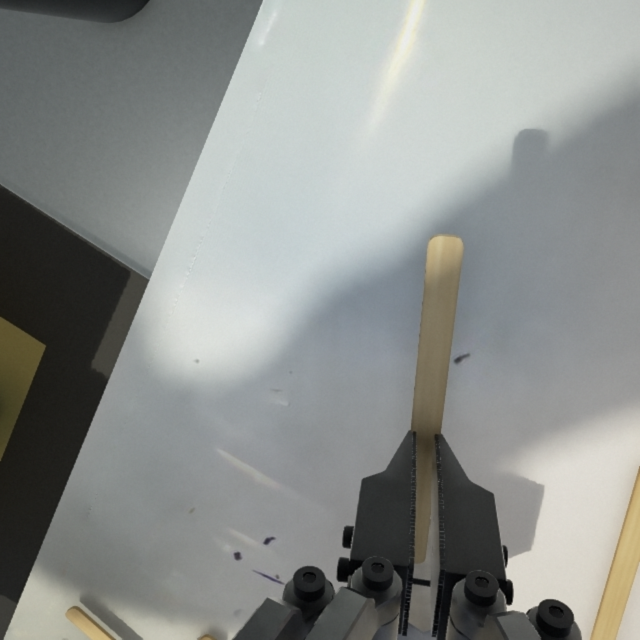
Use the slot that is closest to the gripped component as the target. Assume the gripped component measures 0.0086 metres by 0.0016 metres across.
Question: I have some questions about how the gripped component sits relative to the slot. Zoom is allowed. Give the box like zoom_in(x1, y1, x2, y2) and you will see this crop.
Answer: zoom_in(330, 460, 480, 610)
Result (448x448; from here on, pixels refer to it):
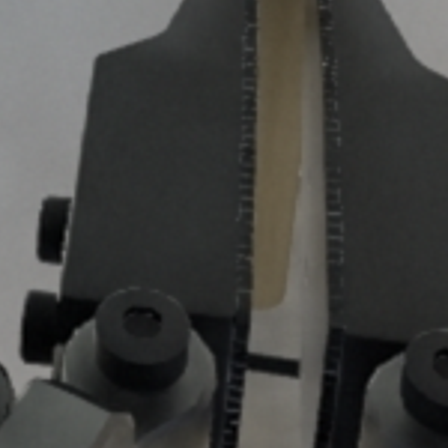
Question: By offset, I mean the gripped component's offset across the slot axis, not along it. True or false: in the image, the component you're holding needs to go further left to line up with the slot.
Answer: False
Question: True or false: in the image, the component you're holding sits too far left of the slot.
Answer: True
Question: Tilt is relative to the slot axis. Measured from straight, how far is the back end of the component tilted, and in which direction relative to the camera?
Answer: 5.2°, toward the camera
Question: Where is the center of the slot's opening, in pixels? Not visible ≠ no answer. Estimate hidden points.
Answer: (281, 366)
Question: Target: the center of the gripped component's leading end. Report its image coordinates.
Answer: (243, 301)
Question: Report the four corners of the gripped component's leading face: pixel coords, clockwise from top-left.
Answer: (207, 291), (280, 300), (280, 312), (206, 303)
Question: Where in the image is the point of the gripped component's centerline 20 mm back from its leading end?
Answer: (258, 168)
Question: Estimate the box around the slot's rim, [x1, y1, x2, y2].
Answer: [238, 352, 323, 381]
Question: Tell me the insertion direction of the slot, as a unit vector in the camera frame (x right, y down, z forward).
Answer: [-0.04, 0.92, 0.38]
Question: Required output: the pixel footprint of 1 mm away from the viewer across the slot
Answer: 6.8
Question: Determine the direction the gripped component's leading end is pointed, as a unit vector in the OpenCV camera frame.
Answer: [-0.01, 0.89, 0.46]
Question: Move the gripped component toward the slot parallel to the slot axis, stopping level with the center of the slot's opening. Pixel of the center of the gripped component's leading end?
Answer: (237, 354)
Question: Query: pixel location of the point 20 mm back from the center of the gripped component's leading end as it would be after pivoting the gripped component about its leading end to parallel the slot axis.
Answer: (261, 156)
